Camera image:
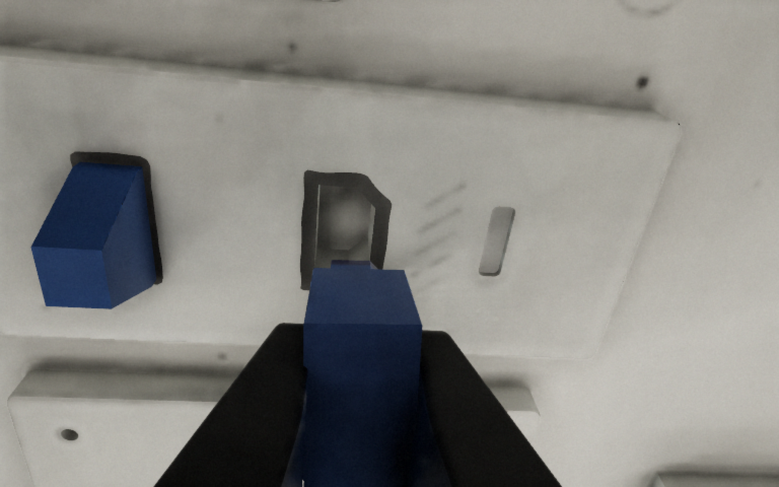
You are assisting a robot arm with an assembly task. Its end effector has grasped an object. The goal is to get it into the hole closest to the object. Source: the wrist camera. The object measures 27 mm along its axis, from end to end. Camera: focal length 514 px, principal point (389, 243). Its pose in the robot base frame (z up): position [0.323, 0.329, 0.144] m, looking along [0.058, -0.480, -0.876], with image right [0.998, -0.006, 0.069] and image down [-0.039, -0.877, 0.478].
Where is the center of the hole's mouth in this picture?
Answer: (344, 236)
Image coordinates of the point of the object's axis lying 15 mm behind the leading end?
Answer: (357, 359)
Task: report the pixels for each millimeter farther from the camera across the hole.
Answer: 5.1
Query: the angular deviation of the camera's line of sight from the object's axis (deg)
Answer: 24
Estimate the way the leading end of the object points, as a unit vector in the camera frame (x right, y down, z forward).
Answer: [-0.08, -0.28, 0.96]
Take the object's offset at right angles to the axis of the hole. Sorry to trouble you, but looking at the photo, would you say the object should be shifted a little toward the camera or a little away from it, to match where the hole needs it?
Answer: toward
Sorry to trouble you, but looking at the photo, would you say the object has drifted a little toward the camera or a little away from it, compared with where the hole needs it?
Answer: away
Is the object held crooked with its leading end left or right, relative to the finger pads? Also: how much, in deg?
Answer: 0 degrees
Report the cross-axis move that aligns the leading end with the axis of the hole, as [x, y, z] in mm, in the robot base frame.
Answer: [-1.6, 5.7, 0.0]
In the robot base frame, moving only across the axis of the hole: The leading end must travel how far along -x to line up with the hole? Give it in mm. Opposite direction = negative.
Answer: 2
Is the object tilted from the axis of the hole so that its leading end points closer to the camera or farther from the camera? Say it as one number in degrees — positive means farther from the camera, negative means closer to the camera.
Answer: 12
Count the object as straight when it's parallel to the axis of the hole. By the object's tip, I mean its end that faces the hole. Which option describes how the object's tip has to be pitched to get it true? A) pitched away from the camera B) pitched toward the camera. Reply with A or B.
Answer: B
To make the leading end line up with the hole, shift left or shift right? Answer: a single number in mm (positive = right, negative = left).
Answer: -2
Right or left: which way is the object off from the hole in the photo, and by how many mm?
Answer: Right, 2 mm
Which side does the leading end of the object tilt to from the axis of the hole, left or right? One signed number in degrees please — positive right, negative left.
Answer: 0
